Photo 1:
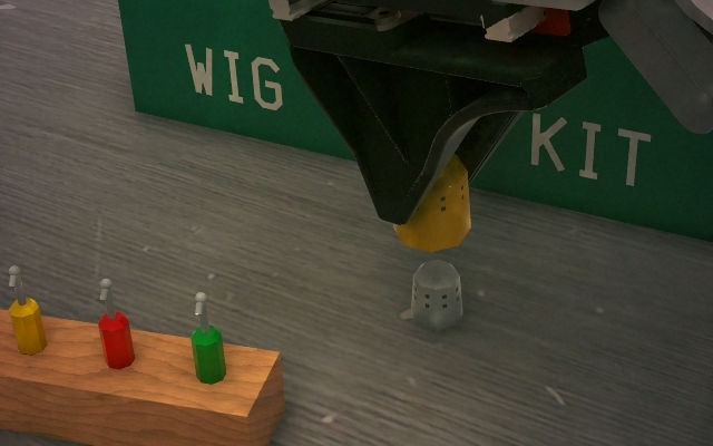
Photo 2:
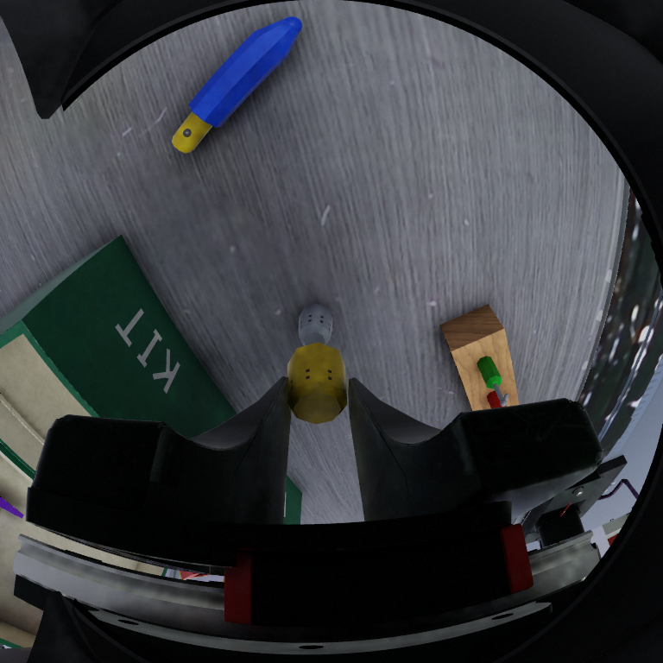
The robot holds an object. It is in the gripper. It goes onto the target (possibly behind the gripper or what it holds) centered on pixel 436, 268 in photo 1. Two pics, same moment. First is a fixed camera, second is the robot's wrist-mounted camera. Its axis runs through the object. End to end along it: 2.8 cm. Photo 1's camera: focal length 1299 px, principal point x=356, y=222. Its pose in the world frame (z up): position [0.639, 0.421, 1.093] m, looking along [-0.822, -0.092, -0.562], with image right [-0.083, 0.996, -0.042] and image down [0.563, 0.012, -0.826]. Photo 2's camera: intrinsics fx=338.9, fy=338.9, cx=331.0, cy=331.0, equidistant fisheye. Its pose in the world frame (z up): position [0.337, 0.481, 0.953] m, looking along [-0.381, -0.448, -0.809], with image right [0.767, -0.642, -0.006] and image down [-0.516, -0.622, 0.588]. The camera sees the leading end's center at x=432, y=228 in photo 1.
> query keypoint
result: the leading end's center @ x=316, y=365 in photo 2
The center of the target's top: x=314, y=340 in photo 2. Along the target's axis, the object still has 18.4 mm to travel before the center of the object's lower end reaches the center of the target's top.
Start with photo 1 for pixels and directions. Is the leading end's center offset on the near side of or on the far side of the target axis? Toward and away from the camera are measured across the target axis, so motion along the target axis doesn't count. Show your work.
Photo 1: leading end at x=432, y=228, target at x=436, y=268
Photo 2: leading end at x=316, y=365, target at x=314, y=340
Let g be the gap along the axis, d the offset away from photo 1's camera, and s the offset to the right in photo 1
s ≈ -1.4 mm
In photo 1 it looks 14.1 mm out along the axis: 0.81 g + 0.59 d = 14.1
In photo 2 it looks 1.9 mm across the axis (right is positive): -0.68 d - 0.74 s = 1.9
Solving: g = 18.3 mm, d = -1.3 mm
Answer: Near side

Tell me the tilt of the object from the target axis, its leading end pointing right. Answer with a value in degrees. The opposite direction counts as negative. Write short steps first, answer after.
Leading end at x=432, y=228
10 mm back along its center line: x=431, y=205
If it were straight, that would be at x=431, y=204
The difference has a component of 0.4 px left
At about 2.9 px/mm, that's 0.4 / 2.9 = 0.1 mm
Its back end leans asin(0.1 / 10) = 1° that way, so its leading end points right
Answer: 1

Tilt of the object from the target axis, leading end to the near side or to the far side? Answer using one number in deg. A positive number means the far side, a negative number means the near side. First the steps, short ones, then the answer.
If it were straight, the object would be seen about 55° from end-on
It's seen about 52° from end-on
Its back end leans 55 - 52 = 3° to the near side, so its leading end points to the far side
Answer: 3

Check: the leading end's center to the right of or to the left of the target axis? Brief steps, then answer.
Leading end at x=432, y=228, target at x=436, y=268
Gap along the axis ≈ 18.4 mm
Pushed straight on, it lands at x=432, y=270
Its miss has a component of 3.9 px left
Scale that way ≈ 2.79 px/mm
Offset = 3.9 / 2.79 = 1.4 mm
Answer: Left

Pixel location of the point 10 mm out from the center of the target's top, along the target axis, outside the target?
x=436, y=245

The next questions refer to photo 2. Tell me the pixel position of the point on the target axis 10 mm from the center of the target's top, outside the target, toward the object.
x=313, y=353

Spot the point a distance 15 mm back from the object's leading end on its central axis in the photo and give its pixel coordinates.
x=316, y=387

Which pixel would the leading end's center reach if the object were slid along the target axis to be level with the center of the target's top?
x=317, y=341
